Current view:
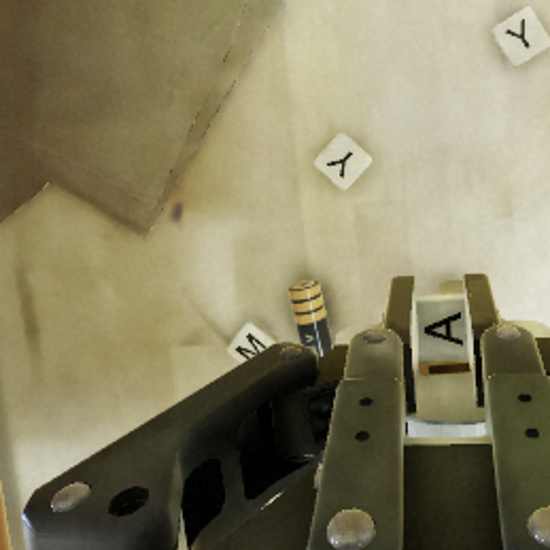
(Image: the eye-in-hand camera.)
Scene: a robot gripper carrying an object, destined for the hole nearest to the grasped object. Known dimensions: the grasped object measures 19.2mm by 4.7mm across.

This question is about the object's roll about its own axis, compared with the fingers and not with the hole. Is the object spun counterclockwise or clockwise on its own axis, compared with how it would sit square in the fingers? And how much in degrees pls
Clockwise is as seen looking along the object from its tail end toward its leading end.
Counterclockwise, 1 deg
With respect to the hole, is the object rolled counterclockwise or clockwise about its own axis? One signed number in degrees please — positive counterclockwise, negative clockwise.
1
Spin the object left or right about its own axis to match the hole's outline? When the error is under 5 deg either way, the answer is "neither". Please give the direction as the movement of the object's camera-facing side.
neither
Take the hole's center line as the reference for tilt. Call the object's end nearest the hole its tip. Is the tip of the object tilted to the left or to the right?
The tip is tilted to the left.
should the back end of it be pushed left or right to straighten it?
left
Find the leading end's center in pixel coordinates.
[443, 358]
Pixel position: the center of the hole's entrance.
[461, 367]
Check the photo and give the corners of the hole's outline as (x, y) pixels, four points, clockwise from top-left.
[428, 365], [494, 361], [496, 369], [428, 374]
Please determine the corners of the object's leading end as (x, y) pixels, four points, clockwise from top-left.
[411, 355], [474, 354], [475, 361], [411, 362]
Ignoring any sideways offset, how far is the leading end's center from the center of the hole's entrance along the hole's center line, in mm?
3.4 mm
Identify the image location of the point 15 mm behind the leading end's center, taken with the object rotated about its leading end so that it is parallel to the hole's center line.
[437, 310]
